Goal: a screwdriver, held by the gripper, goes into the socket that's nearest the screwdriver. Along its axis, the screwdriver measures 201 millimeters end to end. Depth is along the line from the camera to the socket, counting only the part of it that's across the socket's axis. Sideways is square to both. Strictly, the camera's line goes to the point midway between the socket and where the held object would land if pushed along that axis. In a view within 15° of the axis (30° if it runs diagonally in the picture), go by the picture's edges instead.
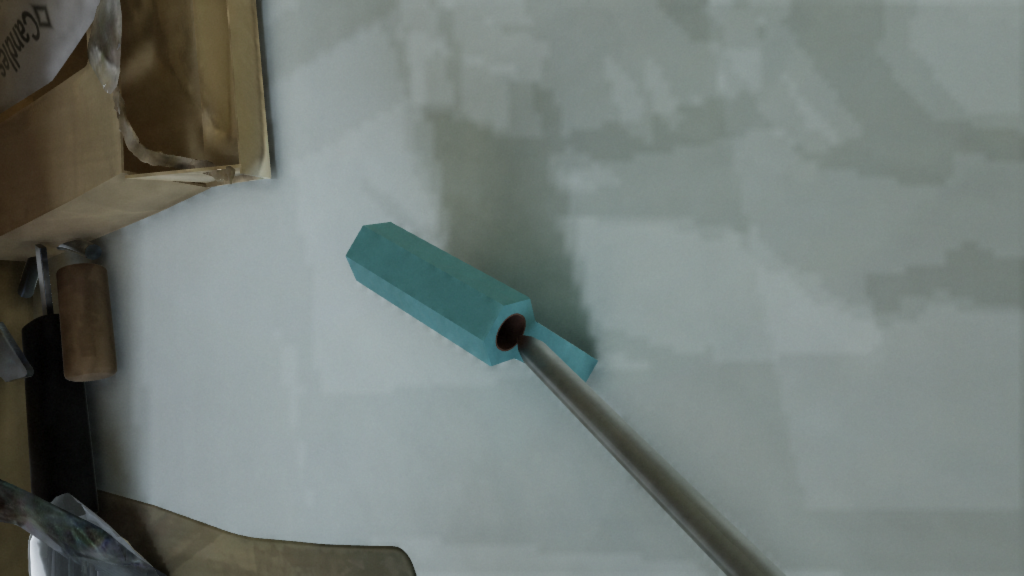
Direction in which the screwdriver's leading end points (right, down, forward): [-0.42, -0.39, 0.82]

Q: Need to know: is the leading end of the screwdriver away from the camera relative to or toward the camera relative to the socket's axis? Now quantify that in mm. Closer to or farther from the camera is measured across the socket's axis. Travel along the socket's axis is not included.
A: Away, 3.6 mm

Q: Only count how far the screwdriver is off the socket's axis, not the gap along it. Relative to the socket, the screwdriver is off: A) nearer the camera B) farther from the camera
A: B
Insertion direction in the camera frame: [-0.72, -0.39, 0.58]
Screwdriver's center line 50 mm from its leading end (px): [641, 463]

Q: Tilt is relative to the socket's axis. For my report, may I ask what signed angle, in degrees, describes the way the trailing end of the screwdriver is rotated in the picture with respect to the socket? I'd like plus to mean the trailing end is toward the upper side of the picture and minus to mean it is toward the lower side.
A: -9°

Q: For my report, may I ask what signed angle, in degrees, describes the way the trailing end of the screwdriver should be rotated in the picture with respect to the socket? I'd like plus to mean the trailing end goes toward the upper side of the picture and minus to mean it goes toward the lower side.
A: +9°
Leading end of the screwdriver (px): [519, 338]
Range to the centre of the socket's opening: 17.5 cm
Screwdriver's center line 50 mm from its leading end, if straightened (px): [710, 450]
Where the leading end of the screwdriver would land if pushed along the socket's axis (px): [518, 337]

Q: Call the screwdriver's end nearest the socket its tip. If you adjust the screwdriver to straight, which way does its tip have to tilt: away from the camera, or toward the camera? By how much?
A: Toward the camera, 20 degrees
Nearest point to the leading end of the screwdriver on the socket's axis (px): [512, 333]
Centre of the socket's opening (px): [510, 332]
